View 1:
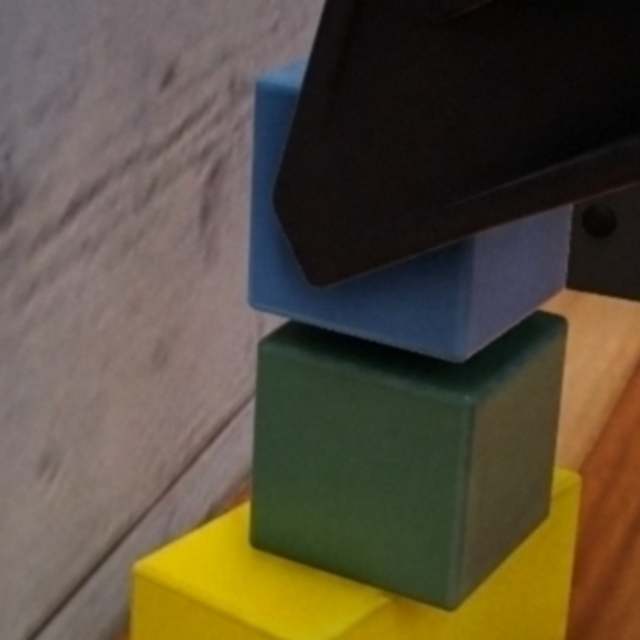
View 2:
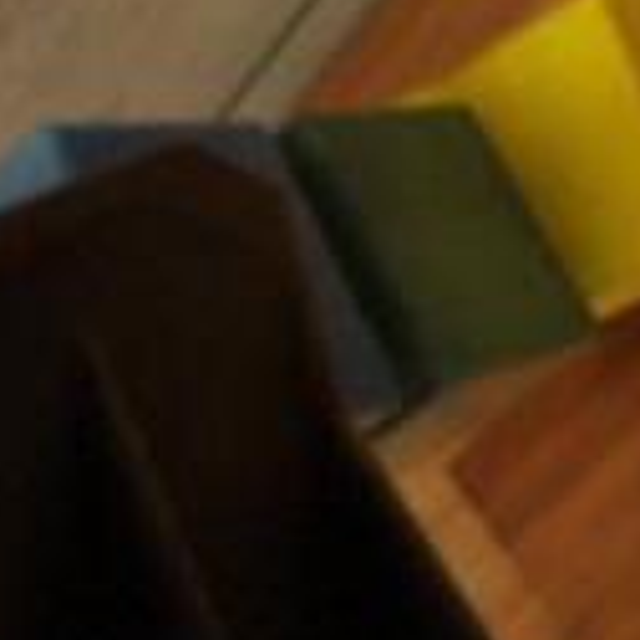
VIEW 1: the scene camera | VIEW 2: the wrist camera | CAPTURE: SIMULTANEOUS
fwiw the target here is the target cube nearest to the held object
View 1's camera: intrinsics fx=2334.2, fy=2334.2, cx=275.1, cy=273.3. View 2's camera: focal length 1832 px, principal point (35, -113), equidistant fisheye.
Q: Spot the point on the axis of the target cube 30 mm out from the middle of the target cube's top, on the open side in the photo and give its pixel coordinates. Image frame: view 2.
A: (36, 372)
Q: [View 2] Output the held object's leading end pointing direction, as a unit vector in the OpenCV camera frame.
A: [0.71, 0.09, 0.70]
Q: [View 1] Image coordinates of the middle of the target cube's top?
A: (416, 326)
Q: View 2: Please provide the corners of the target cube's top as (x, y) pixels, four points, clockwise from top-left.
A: (109, 274), (297, 106), (453, 385), (240, 533)
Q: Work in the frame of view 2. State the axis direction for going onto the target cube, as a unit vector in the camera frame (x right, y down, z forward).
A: [0.72, 0.05, 0.69]
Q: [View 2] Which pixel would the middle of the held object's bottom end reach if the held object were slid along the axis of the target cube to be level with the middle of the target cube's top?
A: (256, 329)
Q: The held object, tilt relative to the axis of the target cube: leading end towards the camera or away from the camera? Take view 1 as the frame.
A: towards
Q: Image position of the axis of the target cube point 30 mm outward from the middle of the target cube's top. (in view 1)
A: (433, 93)
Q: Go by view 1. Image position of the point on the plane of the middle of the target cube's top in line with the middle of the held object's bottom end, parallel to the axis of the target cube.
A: (406, 329)
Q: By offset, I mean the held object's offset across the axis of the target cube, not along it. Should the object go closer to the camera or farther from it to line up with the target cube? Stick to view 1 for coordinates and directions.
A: Farther
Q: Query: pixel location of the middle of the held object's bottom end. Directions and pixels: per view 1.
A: (408, 301)
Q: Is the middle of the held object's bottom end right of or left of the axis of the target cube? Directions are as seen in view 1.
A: left
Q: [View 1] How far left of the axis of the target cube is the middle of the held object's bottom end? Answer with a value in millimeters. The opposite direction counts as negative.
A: 1.2
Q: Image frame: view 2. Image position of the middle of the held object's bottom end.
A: (230, 334)
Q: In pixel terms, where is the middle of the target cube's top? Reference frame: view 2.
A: (269, 327)
